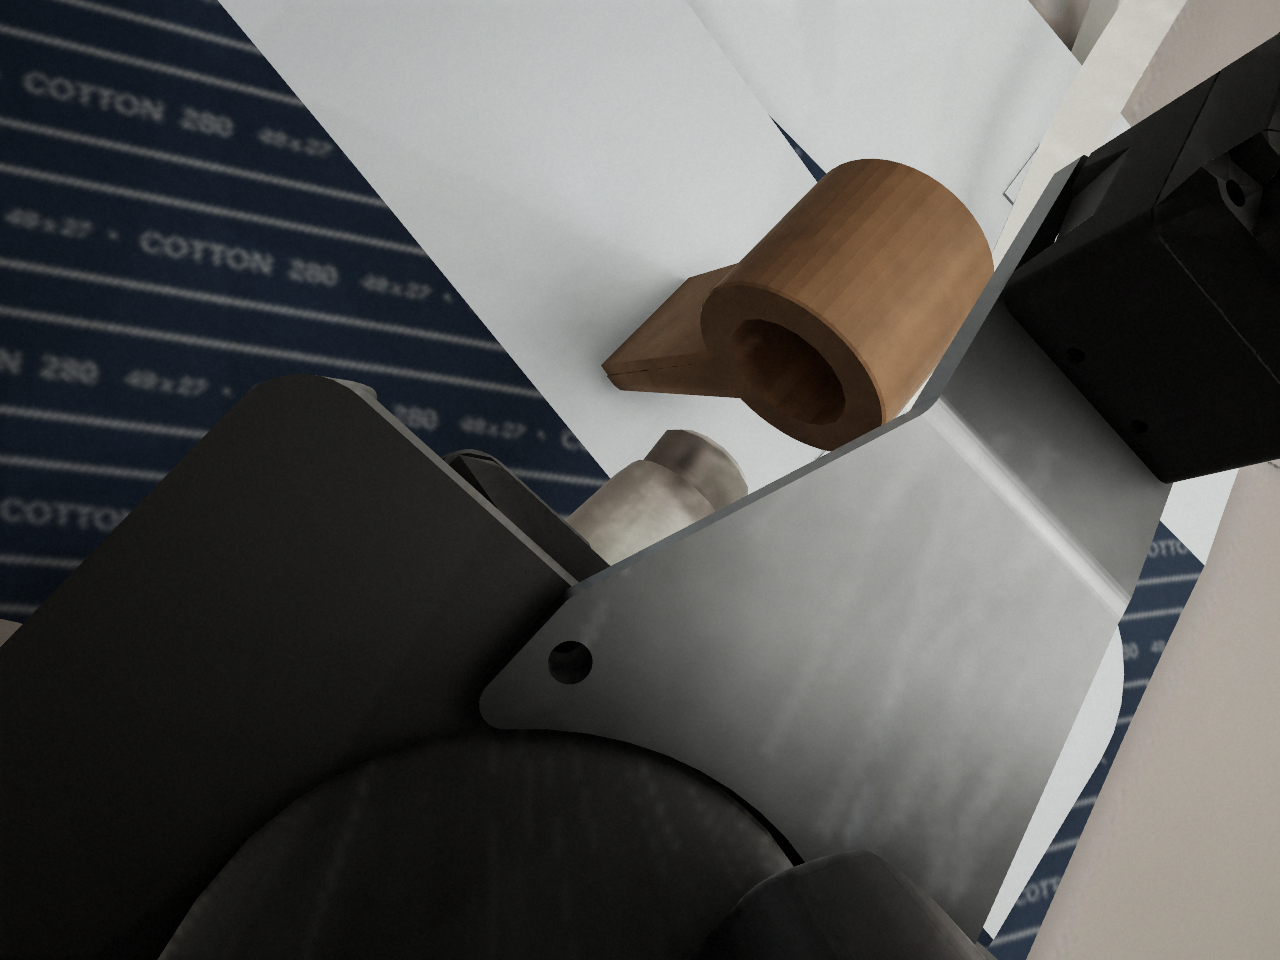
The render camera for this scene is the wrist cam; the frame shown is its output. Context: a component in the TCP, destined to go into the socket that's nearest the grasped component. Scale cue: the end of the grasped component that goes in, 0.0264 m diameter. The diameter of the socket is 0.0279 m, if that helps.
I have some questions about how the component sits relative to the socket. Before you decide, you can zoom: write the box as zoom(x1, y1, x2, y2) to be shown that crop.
zoom(540, 160, 940, 560)
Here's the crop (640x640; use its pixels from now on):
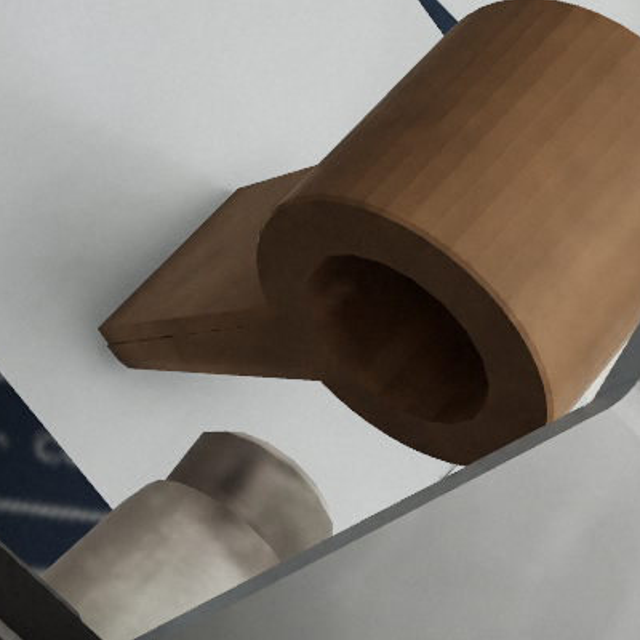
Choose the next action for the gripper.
Tilt the component's tail end 3° away from the camera, pivoting on its leading end. Shift the component 15 mm towards the camera. Then push it straight in.
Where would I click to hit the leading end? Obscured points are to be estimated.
(271, 482)
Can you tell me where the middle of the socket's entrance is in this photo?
(393, 342)
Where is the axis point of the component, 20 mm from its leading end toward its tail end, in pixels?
(180, 591)
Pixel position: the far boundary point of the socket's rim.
(358, 381)
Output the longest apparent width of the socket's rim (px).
222 px
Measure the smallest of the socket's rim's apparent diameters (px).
113 px
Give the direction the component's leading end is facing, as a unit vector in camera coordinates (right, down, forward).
[0.61, -0.71, 0.36]
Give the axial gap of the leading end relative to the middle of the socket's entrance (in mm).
19 mm
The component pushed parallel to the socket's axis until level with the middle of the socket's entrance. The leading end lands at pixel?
(357, 386)
